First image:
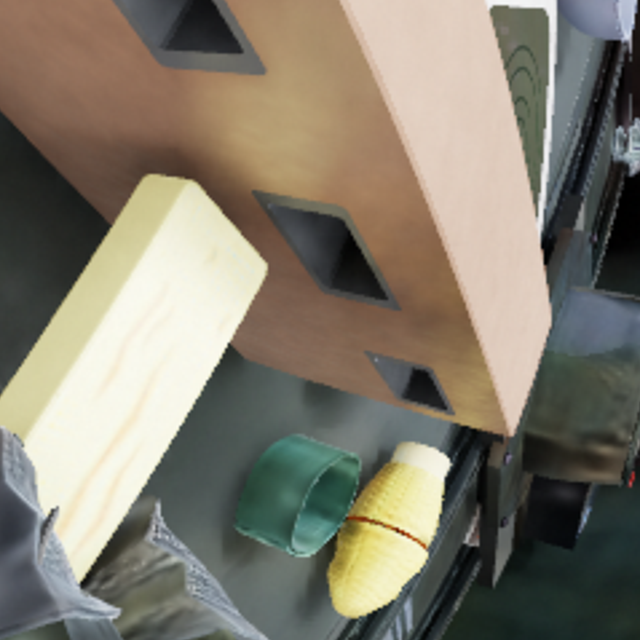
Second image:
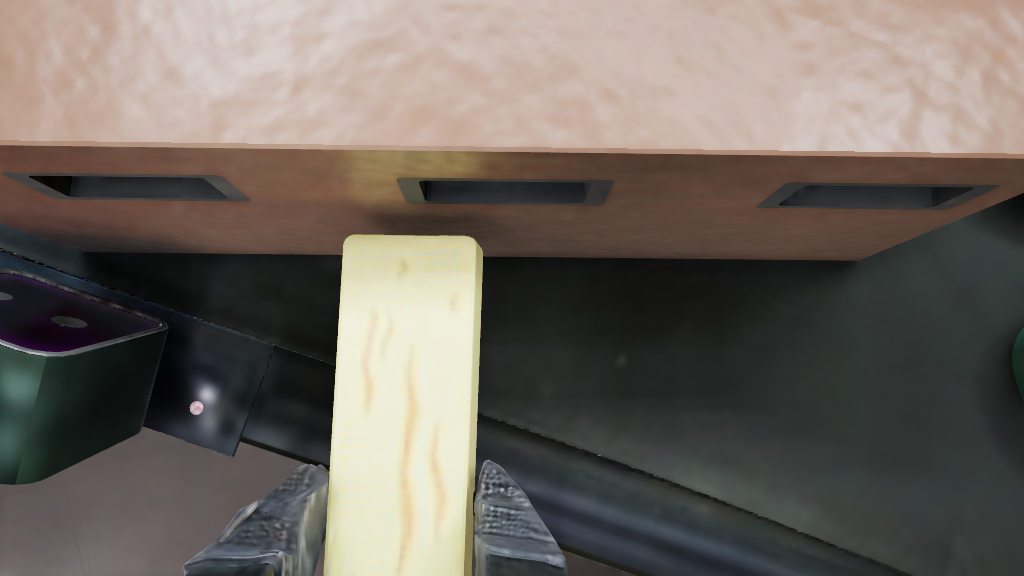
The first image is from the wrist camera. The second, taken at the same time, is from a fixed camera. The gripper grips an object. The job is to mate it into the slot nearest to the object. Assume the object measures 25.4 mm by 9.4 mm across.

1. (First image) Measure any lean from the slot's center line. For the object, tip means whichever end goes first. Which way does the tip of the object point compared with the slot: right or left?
Right
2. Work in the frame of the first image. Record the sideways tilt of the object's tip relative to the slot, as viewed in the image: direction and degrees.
Right, 2°
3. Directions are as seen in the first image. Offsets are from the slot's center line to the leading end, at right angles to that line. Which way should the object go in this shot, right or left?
It should go right.
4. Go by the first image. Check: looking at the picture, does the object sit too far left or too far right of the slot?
Too far left
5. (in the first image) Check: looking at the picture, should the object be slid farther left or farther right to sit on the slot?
Farther right
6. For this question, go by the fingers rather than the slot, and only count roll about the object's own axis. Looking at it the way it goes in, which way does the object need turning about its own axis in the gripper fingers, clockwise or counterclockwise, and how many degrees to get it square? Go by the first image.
8° clockwise
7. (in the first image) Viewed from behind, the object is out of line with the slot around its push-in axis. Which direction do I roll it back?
Clockwise
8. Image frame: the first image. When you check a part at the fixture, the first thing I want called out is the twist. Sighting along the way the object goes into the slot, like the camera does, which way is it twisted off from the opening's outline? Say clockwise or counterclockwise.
counterclockwise
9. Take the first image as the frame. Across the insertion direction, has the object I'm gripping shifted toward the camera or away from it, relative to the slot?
It has shifted toward the camera.
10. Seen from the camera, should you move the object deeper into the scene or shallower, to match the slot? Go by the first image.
Deeper
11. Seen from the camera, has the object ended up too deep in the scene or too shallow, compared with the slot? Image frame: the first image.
Too shallow
